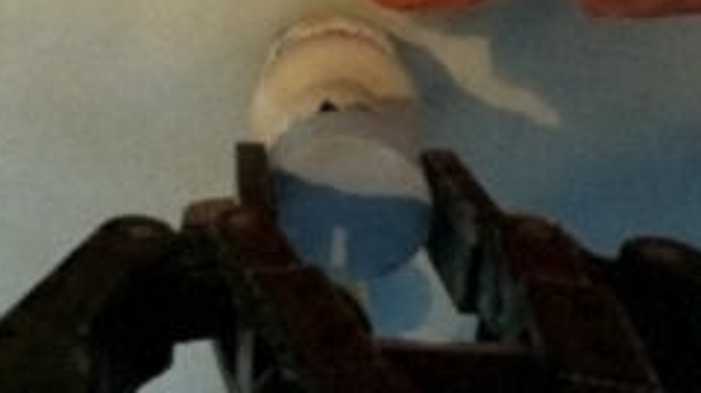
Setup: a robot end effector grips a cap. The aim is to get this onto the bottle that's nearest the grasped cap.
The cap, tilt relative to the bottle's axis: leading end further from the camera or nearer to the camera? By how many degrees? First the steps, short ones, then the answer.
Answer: Leading end at (340, 181)
10 mm back along its center line: (342, 202)
If it were straight, that would be at (341, 197)
The difference has a component of 5.7 px further from the camera
At about 3.92 px/mm, that's 5.7 / 3.92 = 1.5 mm
Its rear end leans asin(1.5 / 10) = 9° that way, so its leading end points nearer to the camera
So: 9° nearer
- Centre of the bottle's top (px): (336, 147)
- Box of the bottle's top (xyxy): [283, 96, 391, 195]
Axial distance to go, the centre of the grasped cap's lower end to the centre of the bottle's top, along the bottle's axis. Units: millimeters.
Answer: Hard to tell from this far: probably 17 to 39 mm. A closer look would settle it.
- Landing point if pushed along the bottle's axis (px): (336, 139)
